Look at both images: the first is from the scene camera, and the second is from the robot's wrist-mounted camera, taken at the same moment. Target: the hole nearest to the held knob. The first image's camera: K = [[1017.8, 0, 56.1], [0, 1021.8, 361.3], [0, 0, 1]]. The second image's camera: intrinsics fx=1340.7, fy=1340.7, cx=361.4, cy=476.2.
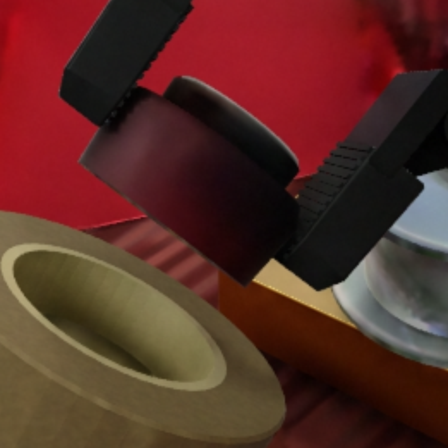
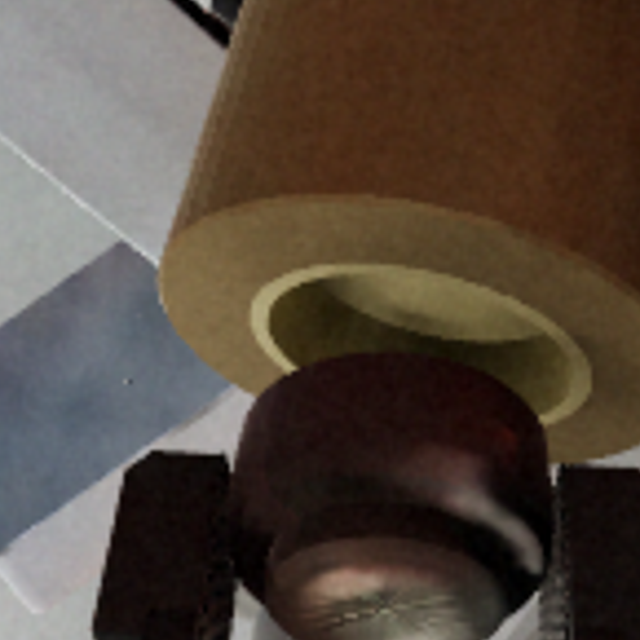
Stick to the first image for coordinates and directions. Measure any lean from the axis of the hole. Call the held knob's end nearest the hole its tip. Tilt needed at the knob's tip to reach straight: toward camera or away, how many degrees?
Away, 16°

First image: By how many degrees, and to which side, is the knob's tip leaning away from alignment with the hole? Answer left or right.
8 degrees, left

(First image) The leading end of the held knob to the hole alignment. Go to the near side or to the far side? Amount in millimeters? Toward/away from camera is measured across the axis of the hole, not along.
near side, 5 mm

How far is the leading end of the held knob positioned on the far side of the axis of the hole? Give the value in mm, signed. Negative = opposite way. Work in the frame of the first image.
5

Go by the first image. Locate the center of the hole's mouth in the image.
x=115, y=312

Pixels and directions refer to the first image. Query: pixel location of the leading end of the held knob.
x=161, y=225

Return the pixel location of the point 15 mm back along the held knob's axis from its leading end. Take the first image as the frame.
x=229, y=134

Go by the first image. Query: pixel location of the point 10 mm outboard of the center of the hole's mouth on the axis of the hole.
x=149, y=251

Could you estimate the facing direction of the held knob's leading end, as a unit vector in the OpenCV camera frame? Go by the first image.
[-0.59, 0.79, 0.15]

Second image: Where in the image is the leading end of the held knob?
x=393, y=452

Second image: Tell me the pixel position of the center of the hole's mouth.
x=418, y=356

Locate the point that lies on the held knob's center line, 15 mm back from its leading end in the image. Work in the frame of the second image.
x=385, y=590

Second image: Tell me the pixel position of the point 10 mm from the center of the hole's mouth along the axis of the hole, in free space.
x=397, y=447

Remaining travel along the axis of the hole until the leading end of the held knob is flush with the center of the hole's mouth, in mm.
13 mm

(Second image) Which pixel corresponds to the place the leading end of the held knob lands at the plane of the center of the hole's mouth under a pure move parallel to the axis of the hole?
x=420, y=335

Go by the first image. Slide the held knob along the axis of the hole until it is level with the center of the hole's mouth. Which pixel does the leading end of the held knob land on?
x=119, y=300
